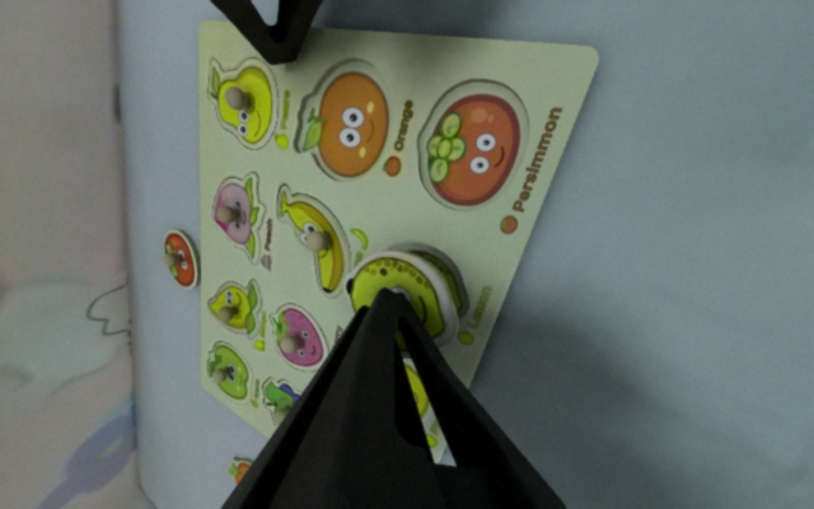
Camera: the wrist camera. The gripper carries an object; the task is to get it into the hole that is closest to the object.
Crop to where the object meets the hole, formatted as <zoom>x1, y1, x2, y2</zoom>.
<zoom>300, 180, 500, 380</zoom>
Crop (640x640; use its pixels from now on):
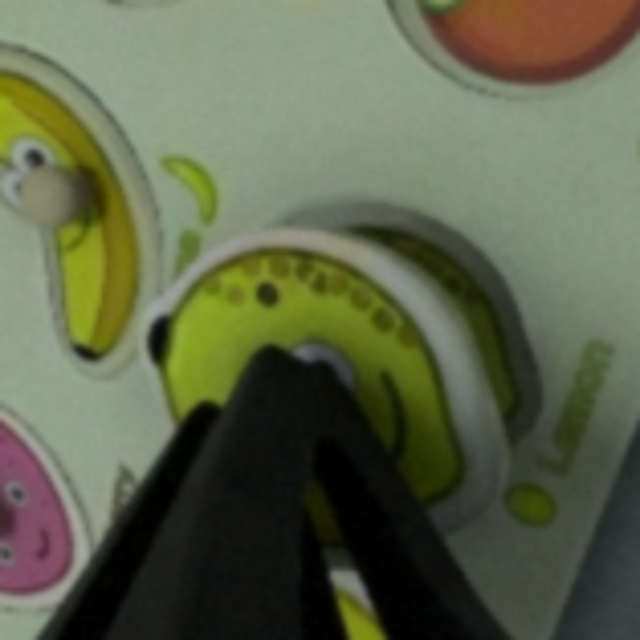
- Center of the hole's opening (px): [370, 347]
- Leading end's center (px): [316, 393]
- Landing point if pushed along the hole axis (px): [369, 347]
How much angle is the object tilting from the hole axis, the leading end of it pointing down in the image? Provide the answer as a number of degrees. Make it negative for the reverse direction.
3
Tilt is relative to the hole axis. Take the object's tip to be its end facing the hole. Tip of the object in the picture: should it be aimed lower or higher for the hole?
higher
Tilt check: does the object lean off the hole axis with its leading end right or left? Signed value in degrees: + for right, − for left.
2
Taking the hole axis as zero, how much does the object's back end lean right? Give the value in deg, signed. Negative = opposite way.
-2
